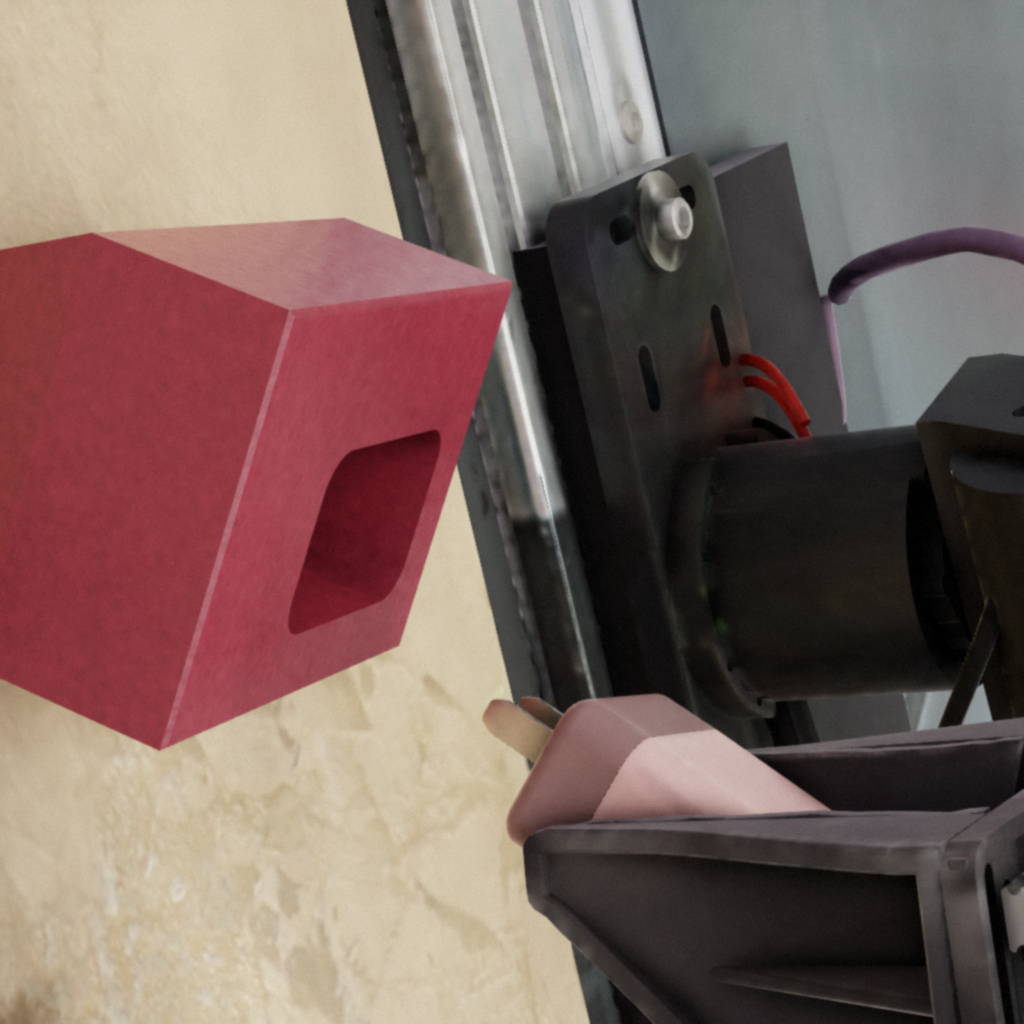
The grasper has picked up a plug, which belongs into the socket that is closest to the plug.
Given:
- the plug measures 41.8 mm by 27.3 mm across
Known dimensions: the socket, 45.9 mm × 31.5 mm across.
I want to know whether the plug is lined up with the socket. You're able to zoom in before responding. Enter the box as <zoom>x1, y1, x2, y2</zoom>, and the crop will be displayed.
<zoom>240, 340, 860, 960</zoom>
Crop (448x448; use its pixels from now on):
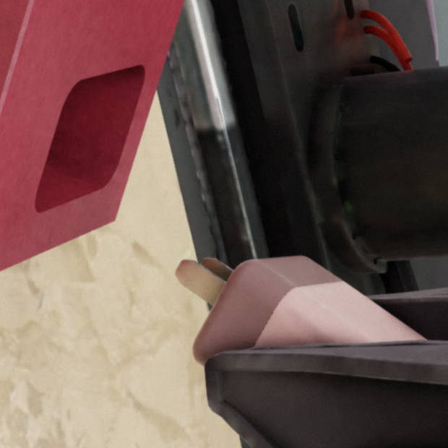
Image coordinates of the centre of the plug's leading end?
(190,265)
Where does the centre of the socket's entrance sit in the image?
(92,136)
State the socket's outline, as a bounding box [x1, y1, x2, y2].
[28, 62, 150, 217]
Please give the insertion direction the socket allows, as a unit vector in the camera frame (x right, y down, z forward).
[-0.89, -0.36, 0.29]
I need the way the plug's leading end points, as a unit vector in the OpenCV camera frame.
[-0.78, -0.51, 0.37]
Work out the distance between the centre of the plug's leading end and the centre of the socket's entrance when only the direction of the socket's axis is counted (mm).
25.8 mm
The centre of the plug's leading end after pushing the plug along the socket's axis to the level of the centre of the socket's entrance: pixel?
(94,224)
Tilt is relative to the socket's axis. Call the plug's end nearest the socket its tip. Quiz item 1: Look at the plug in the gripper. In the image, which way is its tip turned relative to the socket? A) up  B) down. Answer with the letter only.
A
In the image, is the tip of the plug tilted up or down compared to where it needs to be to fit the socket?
up
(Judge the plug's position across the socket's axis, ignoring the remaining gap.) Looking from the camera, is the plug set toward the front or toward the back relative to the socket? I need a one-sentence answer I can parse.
It is set toward the back.
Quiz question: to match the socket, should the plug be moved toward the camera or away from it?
Toward it
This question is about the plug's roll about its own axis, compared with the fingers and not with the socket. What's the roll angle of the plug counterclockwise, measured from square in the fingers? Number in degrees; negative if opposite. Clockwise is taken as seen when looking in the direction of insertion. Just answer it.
-11.7
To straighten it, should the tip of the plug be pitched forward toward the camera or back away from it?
The tip should be pitched forward toward the camera.
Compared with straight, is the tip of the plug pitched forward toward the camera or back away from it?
The tip is pitched back away from the camera.
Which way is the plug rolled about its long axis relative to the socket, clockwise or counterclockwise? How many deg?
clockwise, 6.8°
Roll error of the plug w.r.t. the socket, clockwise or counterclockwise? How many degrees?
clockwise, 6.8°
